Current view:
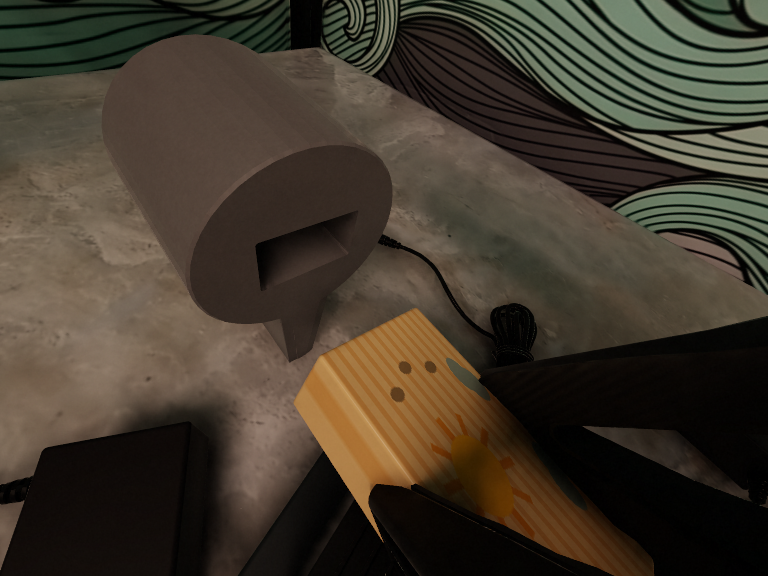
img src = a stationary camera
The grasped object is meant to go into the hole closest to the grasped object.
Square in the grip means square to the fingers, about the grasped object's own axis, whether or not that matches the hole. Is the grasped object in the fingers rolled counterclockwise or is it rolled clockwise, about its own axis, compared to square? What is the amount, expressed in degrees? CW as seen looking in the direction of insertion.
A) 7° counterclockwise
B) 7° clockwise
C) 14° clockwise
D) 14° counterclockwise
C

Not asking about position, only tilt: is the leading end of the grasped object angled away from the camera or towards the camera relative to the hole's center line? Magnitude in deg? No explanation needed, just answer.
0°

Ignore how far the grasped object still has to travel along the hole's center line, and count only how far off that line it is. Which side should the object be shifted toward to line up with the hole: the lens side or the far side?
the far side

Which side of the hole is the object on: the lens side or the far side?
the lens side

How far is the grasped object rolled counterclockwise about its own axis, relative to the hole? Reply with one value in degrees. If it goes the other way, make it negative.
-16

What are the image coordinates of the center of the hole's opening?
(310, 250)

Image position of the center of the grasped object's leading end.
(359, 349)

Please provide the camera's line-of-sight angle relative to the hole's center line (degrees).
56°

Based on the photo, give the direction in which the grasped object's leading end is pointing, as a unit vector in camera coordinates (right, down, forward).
[-0.64, -0.70, 0.33]

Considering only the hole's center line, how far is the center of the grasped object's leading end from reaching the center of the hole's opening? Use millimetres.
31.7 mm

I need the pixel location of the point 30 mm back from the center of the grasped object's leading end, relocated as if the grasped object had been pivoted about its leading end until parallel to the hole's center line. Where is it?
(463, 479)

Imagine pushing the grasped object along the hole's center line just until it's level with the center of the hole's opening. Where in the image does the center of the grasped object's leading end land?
(281, 251)

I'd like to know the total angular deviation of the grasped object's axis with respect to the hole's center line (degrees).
0°
